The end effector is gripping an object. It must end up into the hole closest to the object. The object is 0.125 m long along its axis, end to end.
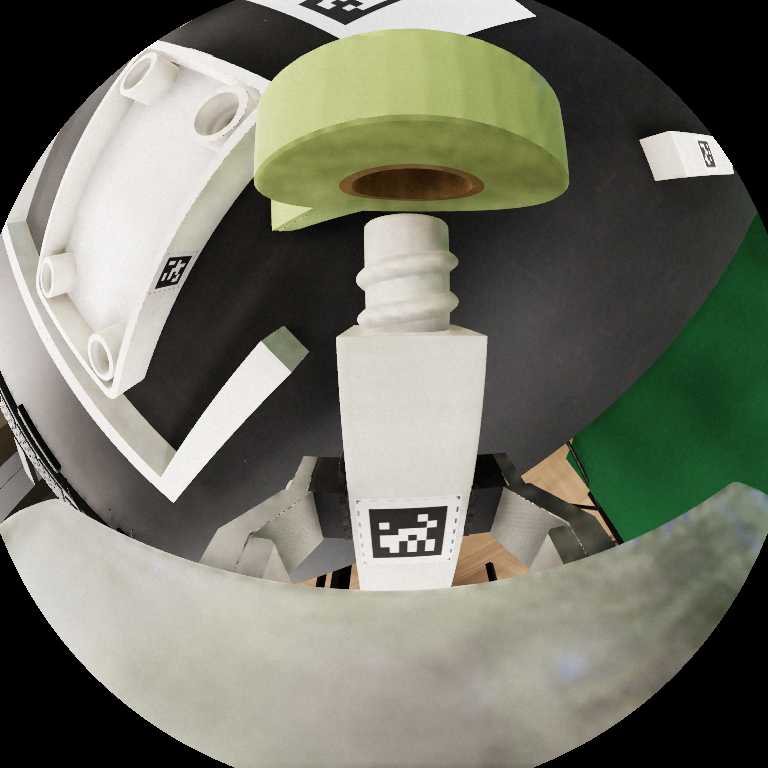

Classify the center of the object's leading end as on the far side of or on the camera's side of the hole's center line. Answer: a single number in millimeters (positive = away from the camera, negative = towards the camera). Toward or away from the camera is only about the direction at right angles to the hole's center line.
0.2
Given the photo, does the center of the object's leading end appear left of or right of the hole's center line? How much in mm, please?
left, 1.5 mm
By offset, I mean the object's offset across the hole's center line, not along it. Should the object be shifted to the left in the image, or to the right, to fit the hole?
It should be shifted to the right.
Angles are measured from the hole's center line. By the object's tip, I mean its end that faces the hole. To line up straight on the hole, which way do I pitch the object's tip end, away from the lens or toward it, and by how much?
Toward the lens, 8.3°
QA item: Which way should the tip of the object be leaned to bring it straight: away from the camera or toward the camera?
The tip should be leaned 8.3° toward the camera.
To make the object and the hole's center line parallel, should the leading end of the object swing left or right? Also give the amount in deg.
right, 0.7 degrees
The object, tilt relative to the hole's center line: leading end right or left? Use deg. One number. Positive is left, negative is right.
0.7
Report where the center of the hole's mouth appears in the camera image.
[411, 186]
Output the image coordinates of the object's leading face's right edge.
[447, 225]
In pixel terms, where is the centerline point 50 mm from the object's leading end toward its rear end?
[407, 421]
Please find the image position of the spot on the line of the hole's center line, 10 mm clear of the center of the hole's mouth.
[412, 224]
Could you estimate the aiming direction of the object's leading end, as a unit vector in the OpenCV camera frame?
[-0.02, -0.96, -0.28]
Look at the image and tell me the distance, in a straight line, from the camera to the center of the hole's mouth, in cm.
7.4 cm
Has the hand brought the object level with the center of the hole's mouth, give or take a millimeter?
no
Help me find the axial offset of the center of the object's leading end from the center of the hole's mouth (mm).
9.9 mm
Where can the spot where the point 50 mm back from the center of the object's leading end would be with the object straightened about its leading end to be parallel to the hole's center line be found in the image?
[405, 409]
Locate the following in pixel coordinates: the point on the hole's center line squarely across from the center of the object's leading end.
[412, 224]
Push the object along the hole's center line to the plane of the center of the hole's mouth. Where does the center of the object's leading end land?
[405, 186]
